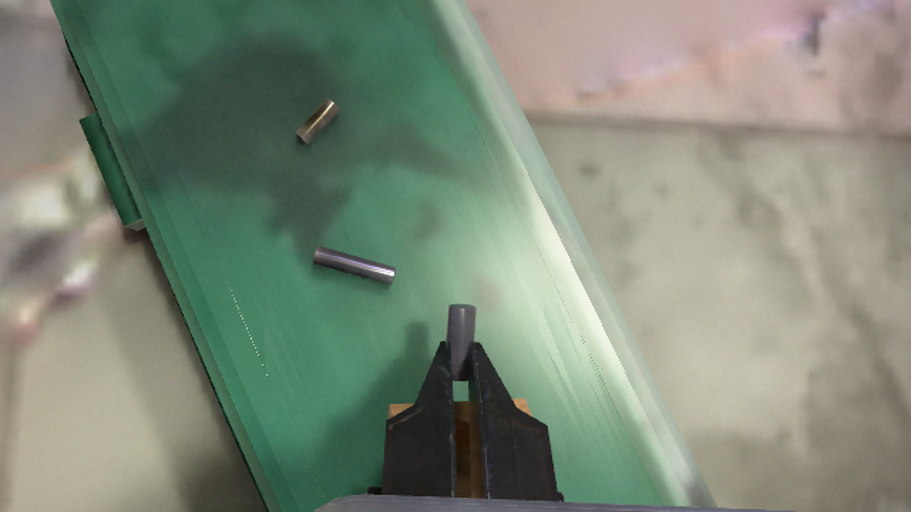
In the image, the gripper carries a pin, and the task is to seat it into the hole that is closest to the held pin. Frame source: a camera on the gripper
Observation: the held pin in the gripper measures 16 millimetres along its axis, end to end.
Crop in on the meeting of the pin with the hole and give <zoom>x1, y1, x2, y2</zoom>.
<zoom>340, 240, 580, 480</zoom>
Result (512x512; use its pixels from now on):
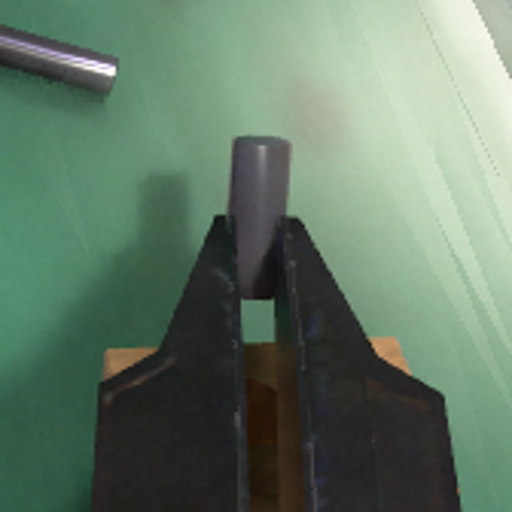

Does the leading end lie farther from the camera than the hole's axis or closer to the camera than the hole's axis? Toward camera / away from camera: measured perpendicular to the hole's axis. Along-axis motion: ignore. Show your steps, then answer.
Leading end at x=251, y=293, hole at x=238, y=412
Gap along the axis ≈ 8.3 mm
Pushed straight in, it lands at x=244, y=362
Its miss has a component of 50.5 px farther from the camera
Scale that way ≈ 6.2 px/mm
Offset = 50.5 / 6.2 = 8.1 mm
Answer: Farther

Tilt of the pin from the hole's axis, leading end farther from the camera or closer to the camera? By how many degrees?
Closer, 18°

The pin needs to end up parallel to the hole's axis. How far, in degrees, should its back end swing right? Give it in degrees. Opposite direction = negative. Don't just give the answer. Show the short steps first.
Leading end at x=251, y=293
10 mm back along its center line: x=258, y=194
If it were straight, that would be at x=260, y=207
The difference has a component of 3.2 px left
At about 10.41 px/mm, that's 3.2 / 10.41 = 0.3 mm
Its back end leans asin(0.3 / 10) = 2° that way, so its leading end points right
Answer: +2

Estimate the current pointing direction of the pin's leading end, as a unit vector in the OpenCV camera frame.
[-0.06, 0.99, 0.16]

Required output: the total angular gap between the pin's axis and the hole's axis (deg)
18°
